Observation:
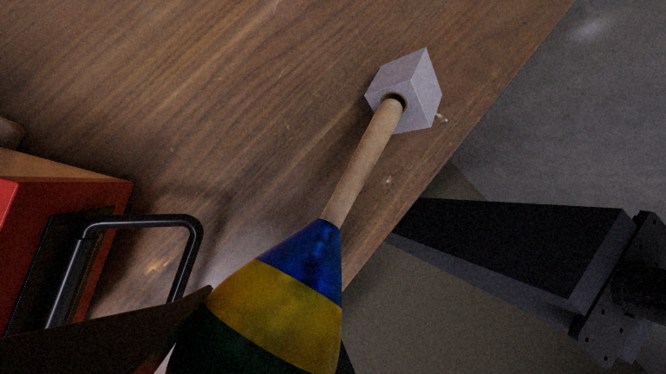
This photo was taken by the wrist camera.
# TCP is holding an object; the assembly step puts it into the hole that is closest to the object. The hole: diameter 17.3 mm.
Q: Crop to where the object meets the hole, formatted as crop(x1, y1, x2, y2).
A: crop(340, 80, 450, 190)
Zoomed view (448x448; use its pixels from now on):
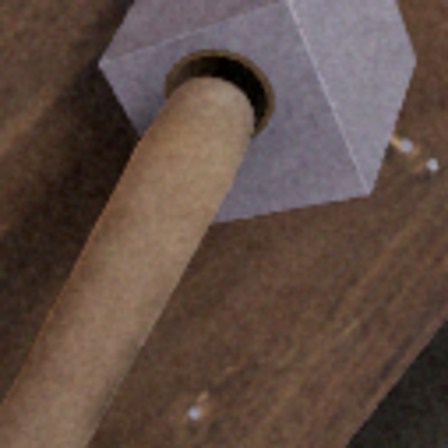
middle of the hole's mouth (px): (218, 98)
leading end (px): (215, 107)
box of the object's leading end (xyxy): [177, 71, 255, 140]
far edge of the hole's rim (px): (201, 133)
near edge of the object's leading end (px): (230, 75)
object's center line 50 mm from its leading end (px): (103, 314)
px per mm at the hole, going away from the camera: 4.7
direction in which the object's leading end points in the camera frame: [0.45, -0.77, 0.46]
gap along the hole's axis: 7 mm
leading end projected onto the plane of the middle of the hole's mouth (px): (228, 80)
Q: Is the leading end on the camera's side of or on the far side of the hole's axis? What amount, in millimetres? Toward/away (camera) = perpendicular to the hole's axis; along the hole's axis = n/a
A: camera's side, 4 mm
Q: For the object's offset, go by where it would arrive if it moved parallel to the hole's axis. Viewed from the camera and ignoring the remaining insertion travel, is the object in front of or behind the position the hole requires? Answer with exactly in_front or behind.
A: in_front
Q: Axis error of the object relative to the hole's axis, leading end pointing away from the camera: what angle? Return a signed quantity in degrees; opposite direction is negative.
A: 0
